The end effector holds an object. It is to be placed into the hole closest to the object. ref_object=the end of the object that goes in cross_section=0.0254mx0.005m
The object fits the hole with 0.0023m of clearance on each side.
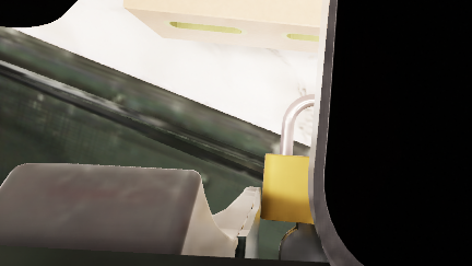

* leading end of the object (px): (316, 93)
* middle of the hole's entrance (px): (321, 39)
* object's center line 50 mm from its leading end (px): (307, 225)
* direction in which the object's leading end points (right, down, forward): [0.07, -0.99, 0.11]
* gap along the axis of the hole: 0.0246 m
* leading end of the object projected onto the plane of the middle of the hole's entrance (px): (322, 31)
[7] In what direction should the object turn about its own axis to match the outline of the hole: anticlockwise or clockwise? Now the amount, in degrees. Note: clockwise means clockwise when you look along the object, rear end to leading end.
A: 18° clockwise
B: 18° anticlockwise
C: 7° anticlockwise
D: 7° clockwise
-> D
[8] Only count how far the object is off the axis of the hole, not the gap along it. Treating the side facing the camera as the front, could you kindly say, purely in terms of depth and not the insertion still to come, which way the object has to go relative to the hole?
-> Toward the back
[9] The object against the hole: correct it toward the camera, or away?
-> away
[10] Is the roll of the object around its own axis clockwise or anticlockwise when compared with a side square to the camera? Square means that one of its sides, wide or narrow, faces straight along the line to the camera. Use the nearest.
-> anticlockwise
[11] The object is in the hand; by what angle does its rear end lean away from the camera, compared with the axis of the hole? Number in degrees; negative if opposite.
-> -1
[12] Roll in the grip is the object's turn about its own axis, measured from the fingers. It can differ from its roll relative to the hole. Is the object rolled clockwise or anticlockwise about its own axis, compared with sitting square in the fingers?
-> anticlockwise
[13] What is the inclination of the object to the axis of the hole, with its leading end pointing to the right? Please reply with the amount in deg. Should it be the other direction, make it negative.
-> -1
